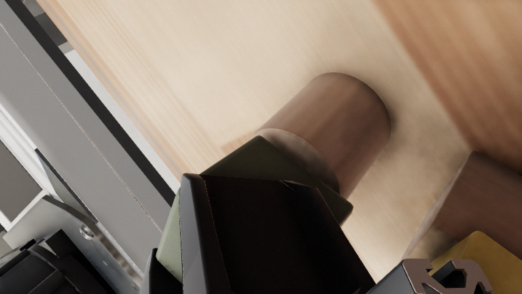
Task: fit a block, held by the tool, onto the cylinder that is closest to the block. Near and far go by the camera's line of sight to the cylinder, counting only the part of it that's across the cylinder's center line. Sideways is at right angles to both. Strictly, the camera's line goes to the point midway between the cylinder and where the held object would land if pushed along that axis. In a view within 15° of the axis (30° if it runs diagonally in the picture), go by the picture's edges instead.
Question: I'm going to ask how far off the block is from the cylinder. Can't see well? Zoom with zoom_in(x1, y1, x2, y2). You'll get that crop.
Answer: zoom_in(180, 34, 440, 294)
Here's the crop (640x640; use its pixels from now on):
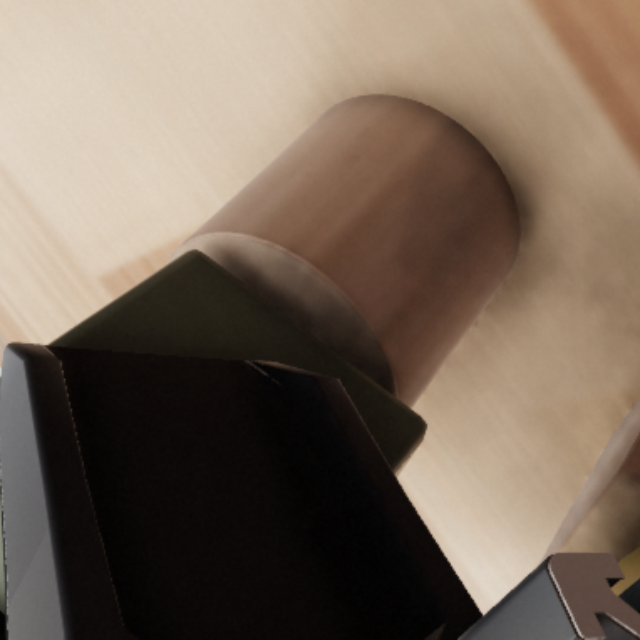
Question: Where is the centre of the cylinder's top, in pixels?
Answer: (270, 355)
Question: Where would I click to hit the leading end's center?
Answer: (257, 422)
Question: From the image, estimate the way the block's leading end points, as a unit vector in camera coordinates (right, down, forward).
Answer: [0.54, -0.40, 0.74]
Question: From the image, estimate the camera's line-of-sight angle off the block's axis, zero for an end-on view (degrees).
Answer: 44 degrees
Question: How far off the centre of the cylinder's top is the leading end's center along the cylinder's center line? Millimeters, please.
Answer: 5.4 mm
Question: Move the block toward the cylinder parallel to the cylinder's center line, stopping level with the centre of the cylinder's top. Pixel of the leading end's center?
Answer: (287, 388)
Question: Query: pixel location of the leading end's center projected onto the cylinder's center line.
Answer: (240, 388)
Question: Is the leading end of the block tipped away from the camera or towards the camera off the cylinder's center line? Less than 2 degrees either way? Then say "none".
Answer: away
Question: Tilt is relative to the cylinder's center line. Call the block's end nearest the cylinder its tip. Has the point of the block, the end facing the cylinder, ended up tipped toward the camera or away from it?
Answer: Away from it
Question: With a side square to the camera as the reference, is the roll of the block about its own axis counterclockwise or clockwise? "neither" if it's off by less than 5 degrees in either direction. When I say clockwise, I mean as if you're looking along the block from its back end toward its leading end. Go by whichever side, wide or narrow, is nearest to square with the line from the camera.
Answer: counterclockwise
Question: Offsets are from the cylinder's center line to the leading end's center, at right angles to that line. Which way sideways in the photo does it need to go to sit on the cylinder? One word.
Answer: left
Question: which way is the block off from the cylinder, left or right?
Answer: right
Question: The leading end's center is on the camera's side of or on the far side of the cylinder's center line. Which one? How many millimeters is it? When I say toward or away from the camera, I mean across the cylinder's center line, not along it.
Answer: far side, 2.4 mm
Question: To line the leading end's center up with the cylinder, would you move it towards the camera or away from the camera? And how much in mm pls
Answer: towards, 2.4 mm
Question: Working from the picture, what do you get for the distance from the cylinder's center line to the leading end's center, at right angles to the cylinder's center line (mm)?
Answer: 4.2 mm
